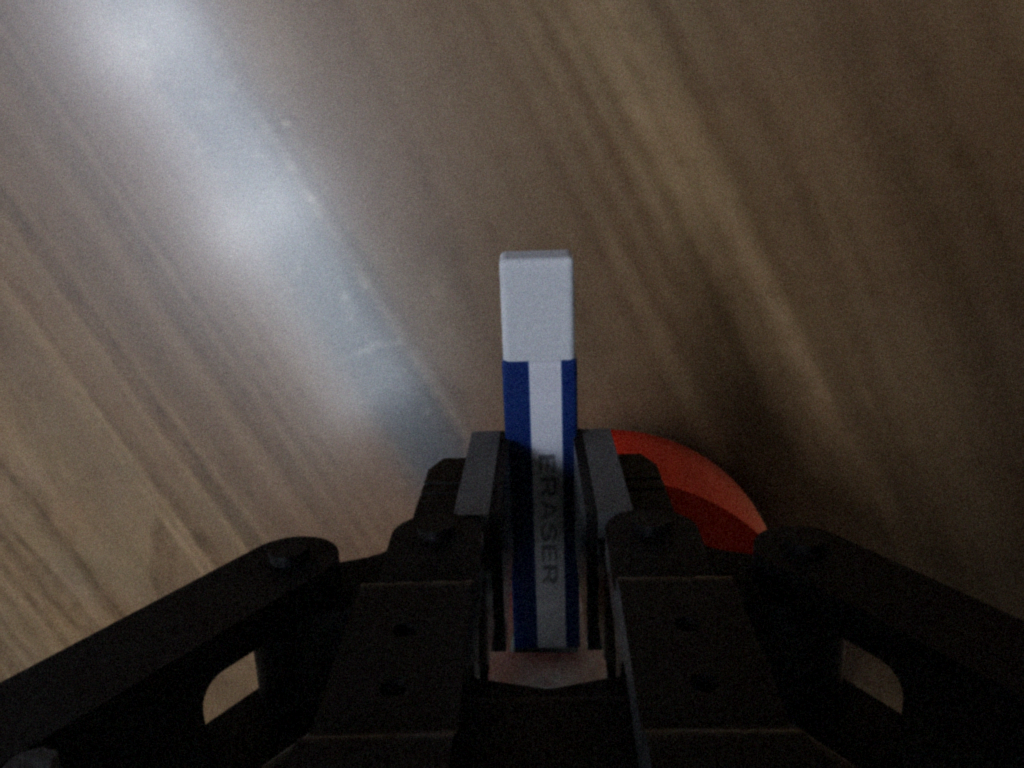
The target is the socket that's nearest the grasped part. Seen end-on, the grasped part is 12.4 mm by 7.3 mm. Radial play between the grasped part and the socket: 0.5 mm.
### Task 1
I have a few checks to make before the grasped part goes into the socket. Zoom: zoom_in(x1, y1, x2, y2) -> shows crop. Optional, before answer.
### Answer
zoom_in(290, 408, 650, 768)
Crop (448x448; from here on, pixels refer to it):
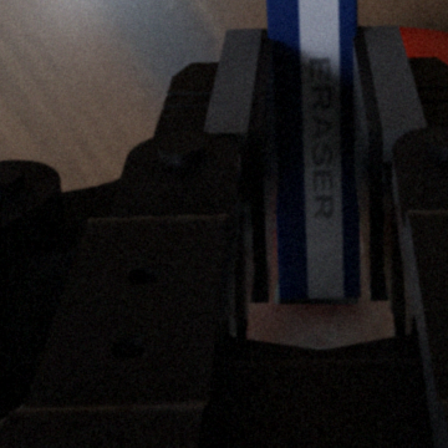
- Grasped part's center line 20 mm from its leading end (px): (316, 173)
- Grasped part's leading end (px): (319, 284)
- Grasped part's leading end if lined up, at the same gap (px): (316, 271)
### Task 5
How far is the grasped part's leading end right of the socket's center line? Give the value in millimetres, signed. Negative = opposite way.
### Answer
+0.4
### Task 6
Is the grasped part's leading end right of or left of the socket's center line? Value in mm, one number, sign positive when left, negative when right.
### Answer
-0.4
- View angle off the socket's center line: 61°
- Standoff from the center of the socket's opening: 3.3 mm
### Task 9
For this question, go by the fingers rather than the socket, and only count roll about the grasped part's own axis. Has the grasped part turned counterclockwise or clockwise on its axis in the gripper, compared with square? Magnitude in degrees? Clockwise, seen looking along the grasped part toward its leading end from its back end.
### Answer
0°
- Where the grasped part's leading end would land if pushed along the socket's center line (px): (320, 304)
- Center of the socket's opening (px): (317, 290)
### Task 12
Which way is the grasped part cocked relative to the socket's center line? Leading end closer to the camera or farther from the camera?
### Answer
Farther
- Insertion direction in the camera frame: [0.04, 0.97, 0.22]
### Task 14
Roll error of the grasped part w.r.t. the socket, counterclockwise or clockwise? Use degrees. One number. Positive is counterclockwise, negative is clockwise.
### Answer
+4
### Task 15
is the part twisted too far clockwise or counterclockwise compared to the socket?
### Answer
counterclockwise
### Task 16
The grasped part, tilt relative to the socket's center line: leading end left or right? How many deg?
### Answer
0°
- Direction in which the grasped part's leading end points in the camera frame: [0.04, 0.93, 0.37]
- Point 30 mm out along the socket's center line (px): (310, 112)
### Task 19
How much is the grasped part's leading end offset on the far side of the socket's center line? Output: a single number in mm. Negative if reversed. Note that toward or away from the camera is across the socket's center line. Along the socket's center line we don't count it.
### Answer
-4.1
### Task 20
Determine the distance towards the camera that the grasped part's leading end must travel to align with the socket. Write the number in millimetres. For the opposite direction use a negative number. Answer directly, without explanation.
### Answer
-4.1
